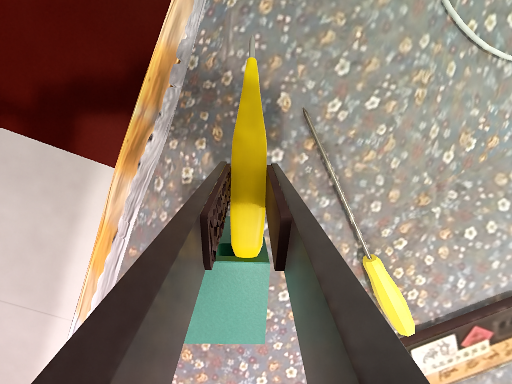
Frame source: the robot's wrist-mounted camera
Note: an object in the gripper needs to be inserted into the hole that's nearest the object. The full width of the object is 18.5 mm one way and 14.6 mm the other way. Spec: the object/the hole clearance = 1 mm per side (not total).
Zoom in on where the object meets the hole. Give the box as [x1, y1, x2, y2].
[170, 140, 340, 310]
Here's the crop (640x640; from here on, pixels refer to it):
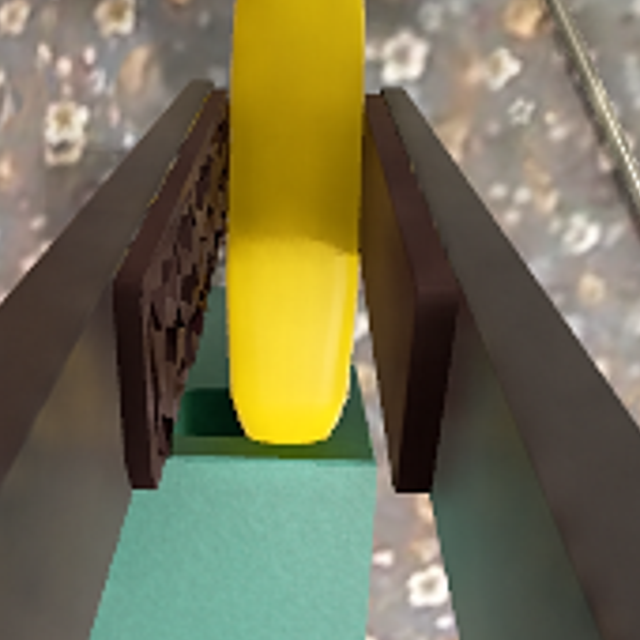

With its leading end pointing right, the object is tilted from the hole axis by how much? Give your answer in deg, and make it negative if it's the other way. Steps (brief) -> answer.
Leading end at (288, 426)
50 mm back along its center line: (297, 89)
If it were straight, that would be at (303, 89)
The difference has a component of 5.6 px left
At about 7.15 px/mm, that's 5.6 / 7.15 = 0.8 mm
Its rear end leans asin(0.8 / 50) = 1° that way, so its leading end points right
Final answer: 1

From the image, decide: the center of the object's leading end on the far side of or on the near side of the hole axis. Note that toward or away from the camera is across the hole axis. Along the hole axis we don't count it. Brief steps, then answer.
Leading end at (288, 426), hole at (240, 411)
Gap along the axis ≈ 2.2 mm
Pushed straight in, it lands at (287, 440)
Its miss has a component of 28.2 px to the near side
Scale that way ≈ 3.12 px/mm
Offset = 28.2 / 3.12 = 9.0 mm
Final answer: near side

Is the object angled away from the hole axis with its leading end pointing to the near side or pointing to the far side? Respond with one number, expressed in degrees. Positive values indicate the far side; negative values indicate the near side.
-2

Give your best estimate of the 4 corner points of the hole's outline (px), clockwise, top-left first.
(185, 387), (302, 391), (303, 439), (167, 435)

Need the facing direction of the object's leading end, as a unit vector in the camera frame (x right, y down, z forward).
[-0.03, 0.99, 0.12]

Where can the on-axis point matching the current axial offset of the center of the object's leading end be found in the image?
(240, 399)
